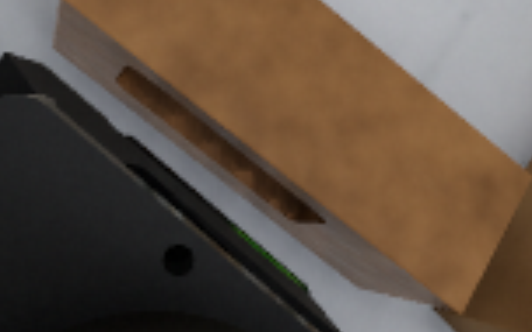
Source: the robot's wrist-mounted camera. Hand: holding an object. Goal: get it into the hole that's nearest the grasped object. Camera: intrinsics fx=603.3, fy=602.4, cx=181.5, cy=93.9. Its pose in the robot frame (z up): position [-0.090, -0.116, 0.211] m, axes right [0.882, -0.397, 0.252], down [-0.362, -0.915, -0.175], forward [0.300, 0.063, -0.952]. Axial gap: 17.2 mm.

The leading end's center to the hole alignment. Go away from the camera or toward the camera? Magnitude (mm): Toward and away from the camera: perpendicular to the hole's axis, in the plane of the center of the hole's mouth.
Unclear from this view: somewhere between 3 mm toward and 15 mm away. A closer look or another angle would help.
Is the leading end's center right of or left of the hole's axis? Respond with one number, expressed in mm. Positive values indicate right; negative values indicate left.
10
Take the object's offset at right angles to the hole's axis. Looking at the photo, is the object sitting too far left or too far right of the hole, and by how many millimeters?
Too far right, 10 mm
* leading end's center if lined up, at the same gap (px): [185, 193]
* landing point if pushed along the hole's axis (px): [244, 164]
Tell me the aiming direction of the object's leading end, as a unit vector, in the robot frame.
[0.90, 0.44, 0.01]
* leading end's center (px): [212, 211]
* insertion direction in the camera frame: [0.58, -0.76, 0.29]
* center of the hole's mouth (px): [216, 148]
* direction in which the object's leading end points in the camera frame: [0.62, -0.73, 0.29]
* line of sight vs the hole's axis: 75.2°
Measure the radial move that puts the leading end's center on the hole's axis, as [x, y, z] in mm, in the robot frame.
[-4.2, 7.6, -5.7]
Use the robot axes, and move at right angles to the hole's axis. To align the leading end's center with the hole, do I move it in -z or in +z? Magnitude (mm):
Can't tell exactly from this view: probably between 18 mm -z and 3 mm -z. A closer look or another angle would help.
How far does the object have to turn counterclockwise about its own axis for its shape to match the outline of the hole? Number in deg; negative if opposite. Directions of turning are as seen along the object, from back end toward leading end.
-1.7
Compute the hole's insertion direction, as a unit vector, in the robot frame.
[0.87, 0.49, 0.00]
